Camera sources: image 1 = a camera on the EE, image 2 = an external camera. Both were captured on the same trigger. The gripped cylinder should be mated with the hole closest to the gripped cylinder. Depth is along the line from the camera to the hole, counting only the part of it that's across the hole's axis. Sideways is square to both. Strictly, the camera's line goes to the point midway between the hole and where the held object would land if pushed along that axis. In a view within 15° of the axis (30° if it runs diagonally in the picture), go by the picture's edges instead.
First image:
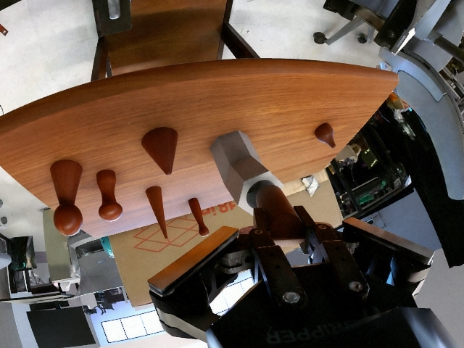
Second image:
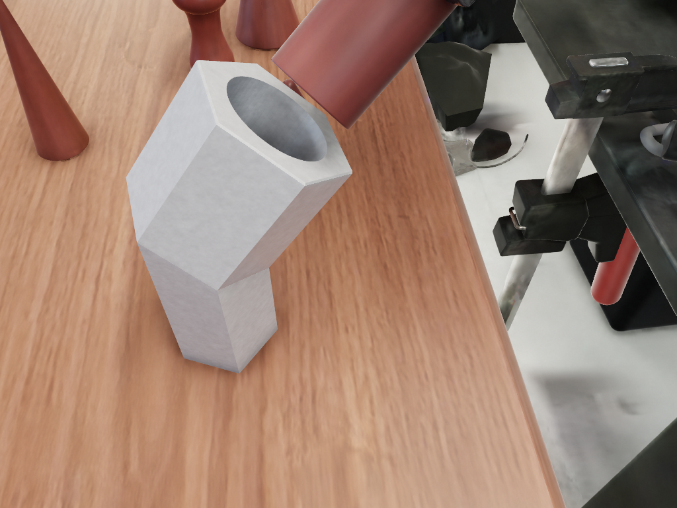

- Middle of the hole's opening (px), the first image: (261, 194)
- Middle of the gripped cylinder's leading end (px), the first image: (269, 198)
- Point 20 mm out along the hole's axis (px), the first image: (270, 205)
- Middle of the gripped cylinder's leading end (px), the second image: (309, 95)
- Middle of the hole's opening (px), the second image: (279, 118)
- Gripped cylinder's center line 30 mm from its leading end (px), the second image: (387, 4)
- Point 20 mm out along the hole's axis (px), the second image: (321, 60)
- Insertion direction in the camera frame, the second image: [-0.60, 0.62, 0.51]
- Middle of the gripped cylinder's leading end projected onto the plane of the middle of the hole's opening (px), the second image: (285, 127)
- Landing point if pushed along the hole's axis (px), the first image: (264, 192)
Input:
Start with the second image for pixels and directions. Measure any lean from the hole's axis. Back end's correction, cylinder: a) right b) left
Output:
b
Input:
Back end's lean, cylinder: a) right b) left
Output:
a
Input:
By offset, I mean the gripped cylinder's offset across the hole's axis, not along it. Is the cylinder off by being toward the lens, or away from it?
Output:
Toward the lens, 2.2 mm.
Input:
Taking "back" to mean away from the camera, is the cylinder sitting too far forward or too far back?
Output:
too far forward
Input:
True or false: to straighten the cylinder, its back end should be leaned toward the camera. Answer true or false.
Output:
true
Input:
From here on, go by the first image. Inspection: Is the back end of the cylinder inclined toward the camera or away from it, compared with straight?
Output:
The back end is inclined 19.7° toward the camera.
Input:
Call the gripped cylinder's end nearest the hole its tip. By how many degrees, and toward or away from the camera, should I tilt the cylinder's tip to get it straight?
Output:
19.7 degrees, toward the camera.
